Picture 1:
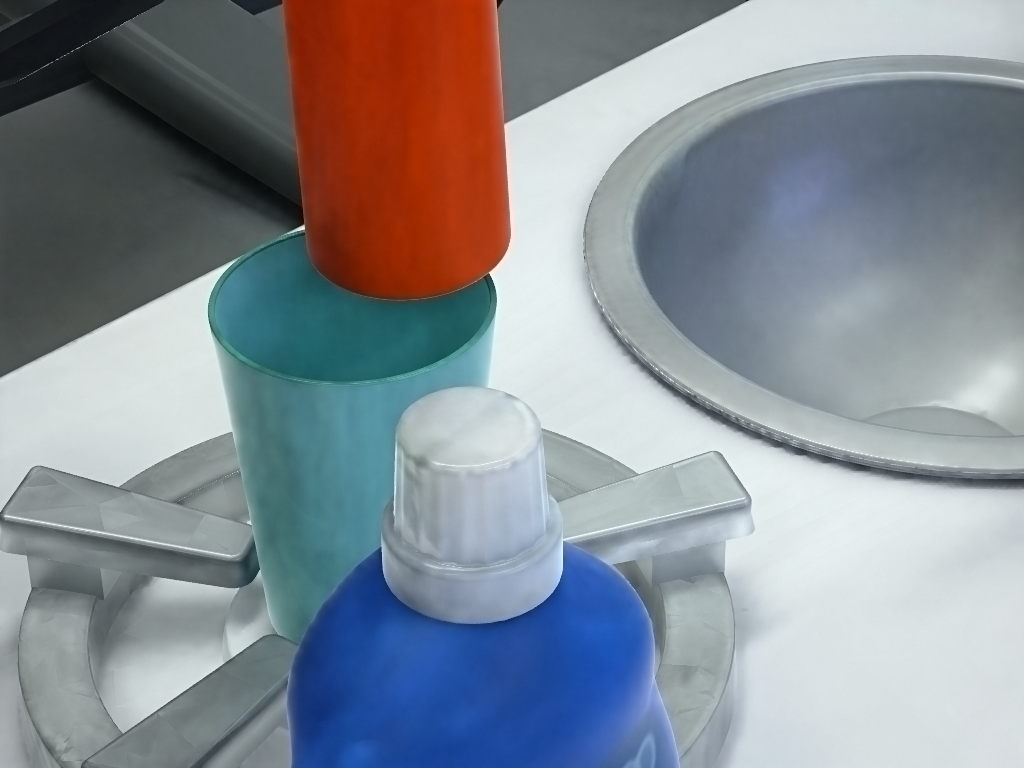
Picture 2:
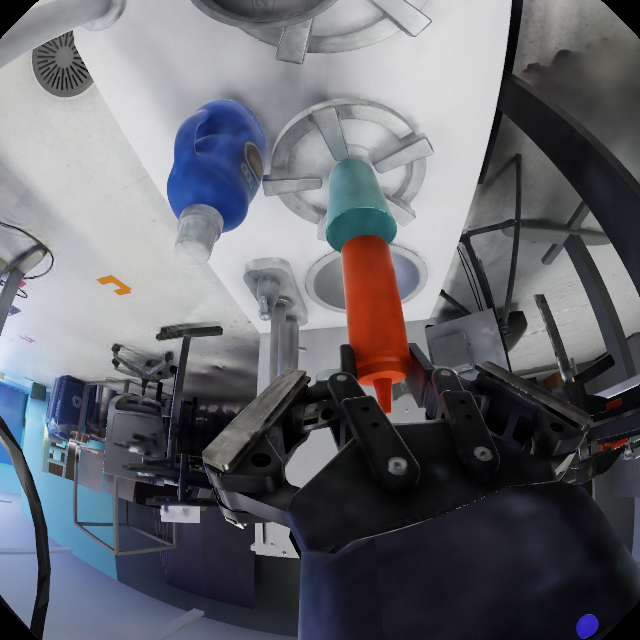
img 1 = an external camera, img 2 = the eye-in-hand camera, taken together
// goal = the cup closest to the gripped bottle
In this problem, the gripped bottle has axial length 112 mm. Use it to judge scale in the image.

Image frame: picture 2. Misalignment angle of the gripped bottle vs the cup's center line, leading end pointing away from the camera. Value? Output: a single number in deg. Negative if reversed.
2

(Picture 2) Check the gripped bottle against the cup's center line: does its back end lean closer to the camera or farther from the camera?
Closer

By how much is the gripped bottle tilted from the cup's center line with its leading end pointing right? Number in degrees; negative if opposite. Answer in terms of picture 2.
0

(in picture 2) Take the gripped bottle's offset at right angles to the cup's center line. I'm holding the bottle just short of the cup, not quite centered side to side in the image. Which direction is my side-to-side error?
Rightward.

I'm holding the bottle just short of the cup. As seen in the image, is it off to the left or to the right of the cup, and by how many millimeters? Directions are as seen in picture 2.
To the right, 0.7 mm

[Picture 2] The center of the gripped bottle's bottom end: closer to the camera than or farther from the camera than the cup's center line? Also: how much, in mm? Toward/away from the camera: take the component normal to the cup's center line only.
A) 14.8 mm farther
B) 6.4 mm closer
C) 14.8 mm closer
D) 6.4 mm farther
A

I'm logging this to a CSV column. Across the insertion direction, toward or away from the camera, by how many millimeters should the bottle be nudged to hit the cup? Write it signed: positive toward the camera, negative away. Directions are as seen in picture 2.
14.8
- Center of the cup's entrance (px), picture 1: [352, 300]
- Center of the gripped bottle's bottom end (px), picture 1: [409, 243]
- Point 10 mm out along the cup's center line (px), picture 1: [349, 251]
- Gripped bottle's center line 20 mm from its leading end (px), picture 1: [401, 145]
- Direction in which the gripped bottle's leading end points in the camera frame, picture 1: [0.04, 0.79, 0.61]
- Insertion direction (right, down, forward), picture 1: [0.01, 0.81, 0.59]
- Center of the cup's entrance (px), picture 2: [361, 233]
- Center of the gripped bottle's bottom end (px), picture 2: [365, 251]
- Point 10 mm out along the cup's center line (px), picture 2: [363, 244]
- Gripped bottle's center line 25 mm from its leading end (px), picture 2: [369, 279]
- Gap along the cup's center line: 3.8 mm
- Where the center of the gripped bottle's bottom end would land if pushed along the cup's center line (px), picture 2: [364, 247]
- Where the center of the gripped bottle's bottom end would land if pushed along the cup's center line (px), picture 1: [410, 262]
